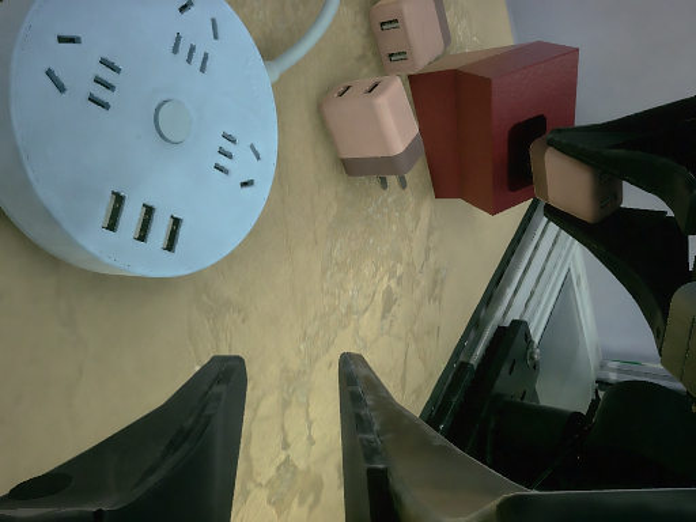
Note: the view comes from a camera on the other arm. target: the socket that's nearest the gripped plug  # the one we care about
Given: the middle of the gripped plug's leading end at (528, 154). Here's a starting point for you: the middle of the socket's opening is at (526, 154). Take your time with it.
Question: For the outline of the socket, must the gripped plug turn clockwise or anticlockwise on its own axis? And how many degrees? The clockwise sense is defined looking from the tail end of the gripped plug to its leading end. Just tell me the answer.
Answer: Clockwise, 11°
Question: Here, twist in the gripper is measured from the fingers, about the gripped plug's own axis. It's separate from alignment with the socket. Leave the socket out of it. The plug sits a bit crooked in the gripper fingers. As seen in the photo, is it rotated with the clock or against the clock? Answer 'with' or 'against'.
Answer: against
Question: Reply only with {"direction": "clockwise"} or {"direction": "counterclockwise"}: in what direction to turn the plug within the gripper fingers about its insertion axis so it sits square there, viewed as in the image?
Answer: {"direction": "clockwise"}
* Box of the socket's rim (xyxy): [507, 111, 546, 195]
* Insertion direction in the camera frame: [-0.49, -0.41, 0.77]
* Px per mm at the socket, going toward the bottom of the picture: 1.7
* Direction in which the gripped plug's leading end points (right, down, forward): [-0.49, -0.44, 0.76]
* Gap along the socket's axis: 1.1 mm
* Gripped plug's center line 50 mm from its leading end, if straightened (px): (592, 178)
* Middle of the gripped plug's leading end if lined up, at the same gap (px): (528, 154)
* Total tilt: 2°
